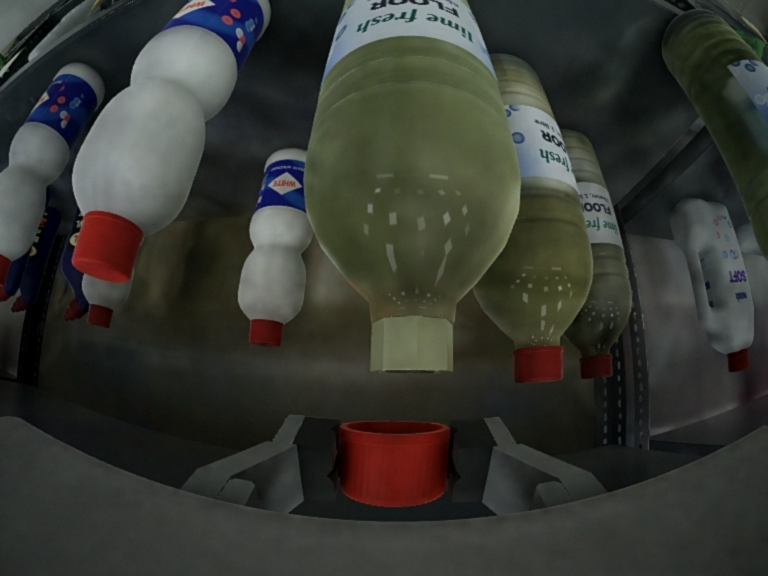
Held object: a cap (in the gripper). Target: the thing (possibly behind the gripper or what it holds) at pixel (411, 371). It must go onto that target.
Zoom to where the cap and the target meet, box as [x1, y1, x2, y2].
[250, 270, 480, 500]
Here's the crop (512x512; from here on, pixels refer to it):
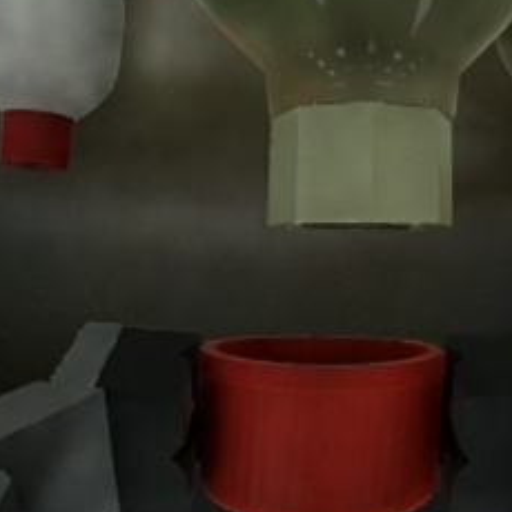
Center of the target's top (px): (359, 226)
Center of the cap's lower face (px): (321, 348)
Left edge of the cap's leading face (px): (197, 343)
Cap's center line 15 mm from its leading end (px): (319, 463)
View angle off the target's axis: 87.0 degrees
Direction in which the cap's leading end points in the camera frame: [0.02, -0.96, 0.29]

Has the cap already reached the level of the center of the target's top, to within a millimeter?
No
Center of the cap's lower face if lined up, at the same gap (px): (357, 341)
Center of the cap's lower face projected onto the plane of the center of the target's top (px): (324, 222)

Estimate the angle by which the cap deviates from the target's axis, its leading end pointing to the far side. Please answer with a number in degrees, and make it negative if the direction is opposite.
-0.8

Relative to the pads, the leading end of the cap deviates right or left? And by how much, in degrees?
0.0 degrees

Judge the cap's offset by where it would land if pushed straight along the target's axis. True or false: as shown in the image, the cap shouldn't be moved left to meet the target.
True

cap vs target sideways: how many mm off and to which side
4.6 mm, left

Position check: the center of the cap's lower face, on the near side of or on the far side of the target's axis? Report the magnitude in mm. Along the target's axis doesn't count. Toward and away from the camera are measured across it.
Hard to tell from this view: probably between 23.0 mm to the near side and 1.0 mm to the near side. I'd look again from closer, or from another side.
